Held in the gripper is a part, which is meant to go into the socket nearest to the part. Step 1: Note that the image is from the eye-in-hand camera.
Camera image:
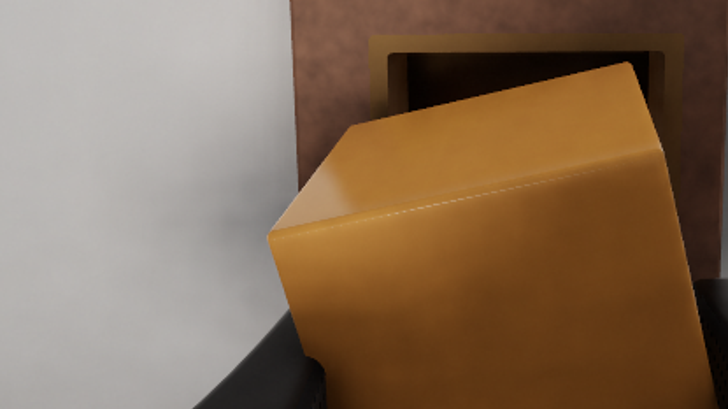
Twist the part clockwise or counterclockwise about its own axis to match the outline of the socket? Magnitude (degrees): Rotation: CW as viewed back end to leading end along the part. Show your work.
Across its leading end, its midline runs from (384, 254) to (659, 197)
Matched to the socket, that would run from (379, 224) to (662, 227)
So it's rolled about 13° counterclockwise
Answer: 13° clockwise
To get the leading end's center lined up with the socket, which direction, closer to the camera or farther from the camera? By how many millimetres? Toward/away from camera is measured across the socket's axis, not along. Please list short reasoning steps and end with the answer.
Leading end at (520, 226), socket at (525, 186)
Gap along the axis ≈ 9.4 mm
Pushed straight in, it lands at (521, 207)
Its miss has a component of 21.2 px farther from the camera
Scale that way ≈ 6.39 px/mm
Offset = 21.2 / 6.39 = 3.3 mm
Answer: 3.3 mm closer
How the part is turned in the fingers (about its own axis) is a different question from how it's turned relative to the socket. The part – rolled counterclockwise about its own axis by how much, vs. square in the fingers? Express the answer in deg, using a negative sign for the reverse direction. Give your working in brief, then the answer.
Across its leading end, its midline runs from (384, 254) to (659, 197)
Square in the fingers, that would run from (379, 223) to (662, 229)
So it's rolled about 14° counterclockwise
Answer: 14
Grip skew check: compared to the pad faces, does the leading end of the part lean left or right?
Right
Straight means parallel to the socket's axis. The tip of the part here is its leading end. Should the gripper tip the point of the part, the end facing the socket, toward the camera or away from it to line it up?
Away from it
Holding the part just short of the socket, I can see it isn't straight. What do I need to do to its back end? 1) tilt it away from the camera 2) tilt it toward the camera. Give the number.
2
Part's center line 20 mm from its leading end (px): (514, 288)
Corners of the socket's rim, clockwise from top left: (386, 51), (665, 51), (658, 316), (393, 313)
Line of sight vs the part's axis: 22°
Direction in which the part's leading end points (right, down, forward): [0.05, -0.25, 0.97]
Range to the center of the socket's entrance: 14.4 cm
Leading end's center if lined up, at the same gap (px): (523, 203)
